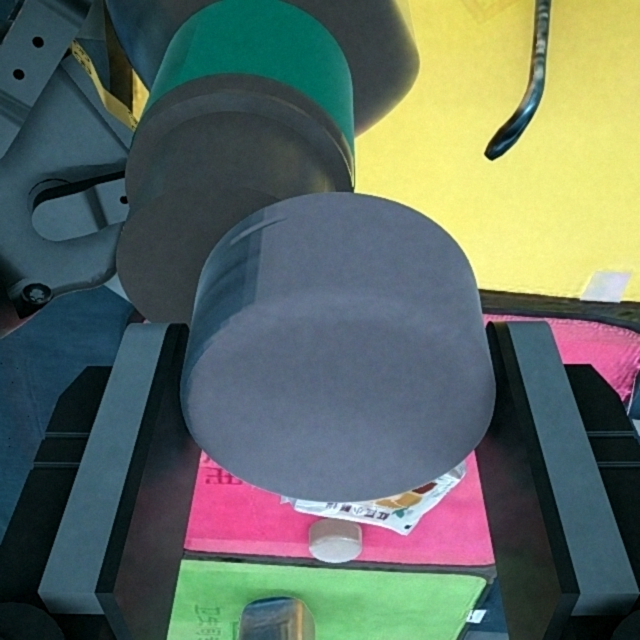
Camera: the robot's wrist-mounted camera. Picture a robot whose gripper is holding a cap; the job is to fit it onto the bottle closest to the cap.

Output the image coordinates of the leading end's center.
(336, 308)
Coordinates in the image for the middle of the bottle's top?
(226, 277)
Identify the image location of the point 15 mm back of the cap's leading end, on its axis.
(337, 387)
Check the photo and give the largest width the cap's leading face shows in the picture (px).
279
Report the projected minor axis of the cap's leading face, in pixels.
209
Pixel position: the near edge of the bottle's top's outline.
(226, 184)
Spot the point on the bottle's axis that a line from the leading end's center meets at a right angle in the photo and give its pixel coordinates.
(223, 296)
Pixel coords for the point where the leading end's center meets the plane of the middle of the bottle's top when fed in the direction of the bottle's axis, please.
(336, 289)
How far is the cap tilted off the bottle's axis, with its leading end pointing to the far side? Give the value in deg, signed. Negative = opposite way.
1
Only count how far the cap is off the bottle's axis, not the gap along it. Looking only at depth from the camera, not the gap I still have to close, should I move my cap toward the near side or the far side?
Toward the near side.
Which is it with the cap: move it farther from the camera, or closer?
Move it closer to the camera, 0.8 mm.
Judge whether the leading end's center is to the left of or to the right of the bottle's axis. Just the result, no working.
Right
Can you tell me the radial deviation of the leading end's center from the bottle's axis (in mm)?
16.1
